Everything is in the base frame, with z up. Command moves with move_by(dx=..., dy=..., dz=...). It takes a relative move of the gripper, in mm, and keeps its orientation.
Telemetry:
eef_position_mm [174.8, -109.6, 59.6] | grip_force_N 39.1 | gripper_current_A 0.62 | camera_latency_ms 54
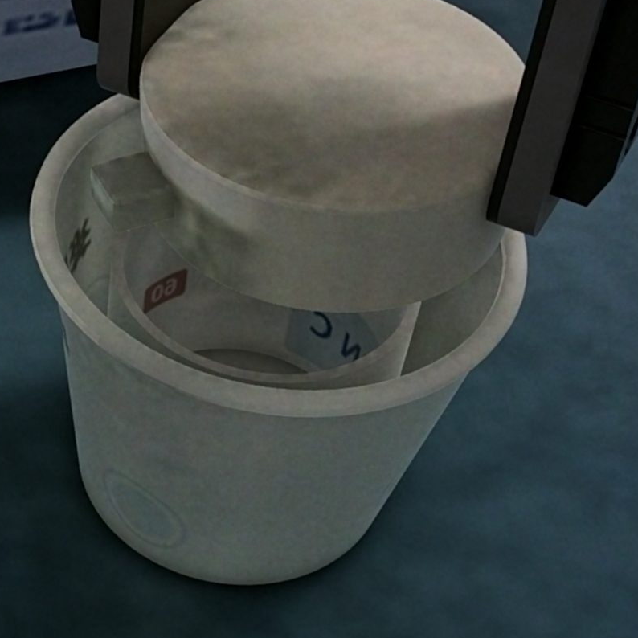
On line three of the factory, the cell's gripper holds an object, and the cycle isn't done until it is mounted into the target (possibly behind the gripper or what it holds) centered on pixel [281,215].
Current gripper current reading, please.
0.62 A

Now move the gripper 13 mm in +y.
move_by(dx=0.0, dy=13.0, dz=0.0)
